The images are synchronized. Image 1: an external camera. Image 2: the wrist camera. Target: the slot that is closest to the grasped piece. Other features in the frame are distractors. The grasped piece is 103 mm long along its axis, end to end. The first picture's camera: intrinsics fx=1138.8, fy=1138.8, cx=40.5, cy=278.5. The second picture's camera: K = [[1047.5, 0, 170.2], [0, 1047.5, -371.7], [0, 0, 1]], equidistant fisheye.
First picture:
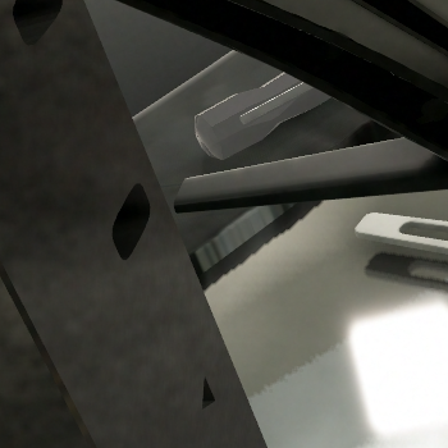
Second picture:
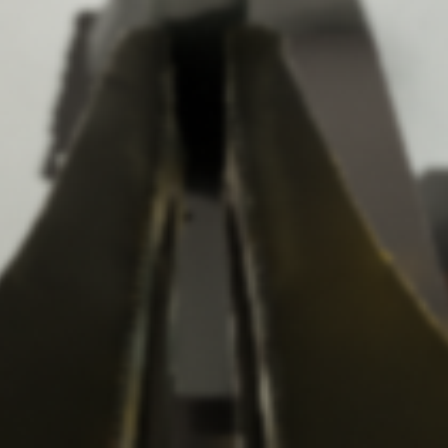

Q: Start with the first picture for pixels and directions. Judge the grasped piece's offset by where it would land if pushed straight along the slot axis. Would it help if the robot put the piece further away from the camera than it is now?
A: No

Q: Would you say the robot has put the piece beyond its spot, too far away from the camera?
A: Yes

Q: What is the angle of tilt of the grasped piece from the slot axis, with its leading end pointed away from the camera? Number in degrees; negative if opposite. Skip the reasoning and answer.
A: -1
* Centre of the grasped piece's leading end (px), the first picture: (181, 195)
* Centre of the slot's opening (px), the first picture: (131, 220)
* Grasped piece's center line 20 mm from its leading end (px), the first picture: (323, 175)
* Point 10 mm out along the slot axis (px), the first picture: (198, 212)
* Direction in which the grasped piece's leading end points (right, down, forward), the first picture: [-0.86, 0.09, 0.51]
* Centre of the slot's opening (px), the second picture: (238, 416)
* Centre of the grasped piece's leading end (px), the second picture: (205, 389)
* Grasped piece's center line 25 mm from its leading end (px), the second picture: (201, 252)
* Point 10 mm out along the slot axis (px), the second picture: (240, 369)
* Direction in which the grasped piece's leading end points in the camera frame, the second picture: [0.03, 0.99, 0.16]
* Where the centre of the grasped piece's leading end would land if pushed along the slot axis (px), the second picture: (205, 418)
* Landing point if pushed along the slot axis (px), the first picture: (140, 201)

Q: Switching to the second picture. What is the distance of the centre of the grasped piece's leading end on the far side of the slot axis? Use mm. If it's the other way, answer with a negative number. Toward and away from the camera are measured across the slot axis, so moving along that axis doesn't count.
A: 0
